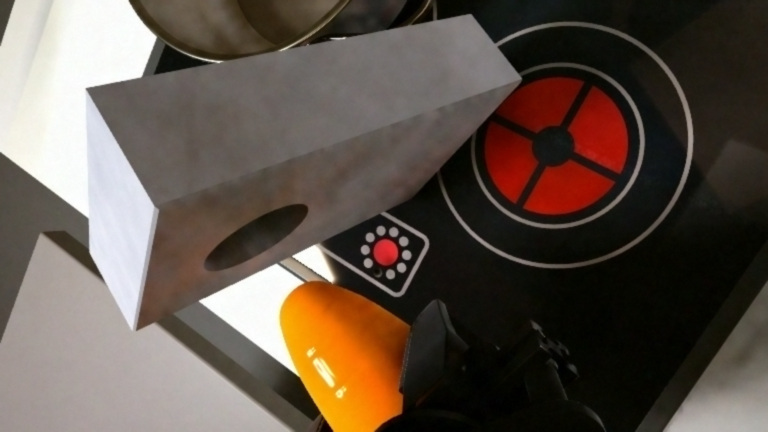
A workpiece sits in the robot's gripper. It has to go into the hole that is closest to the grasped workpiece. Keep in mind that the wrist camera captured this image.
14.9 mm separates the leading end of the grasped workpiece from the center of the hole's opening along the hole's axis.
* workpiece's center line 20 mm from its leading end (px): (341, 342)

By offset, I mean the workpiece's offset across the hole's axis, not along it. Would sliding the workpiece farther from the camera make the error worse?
Yes

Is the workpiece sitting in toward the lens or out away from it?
out

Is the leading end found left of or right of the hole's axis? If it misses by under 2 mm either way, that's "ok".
ok
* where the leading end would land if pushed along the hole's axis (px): (264, 248)
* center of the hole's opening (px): (258, 238)

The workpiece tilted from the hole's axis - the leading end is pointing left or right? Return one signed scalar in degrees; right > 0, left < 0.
-12
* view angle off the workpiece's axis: 82°
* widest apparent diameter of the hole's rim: 120 px
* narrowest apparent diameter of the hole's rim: 33 px
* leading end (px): (291, 292)
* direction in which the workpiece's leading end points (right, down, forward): [-0.71, -0.69, 0.13]

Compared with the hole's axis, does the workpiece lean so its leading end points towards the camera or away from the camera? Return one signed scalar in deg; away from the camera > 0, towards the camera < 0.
-1

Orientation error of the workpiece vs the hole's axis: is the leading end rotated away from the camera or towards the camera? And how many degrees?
1° towards
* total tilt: 12°
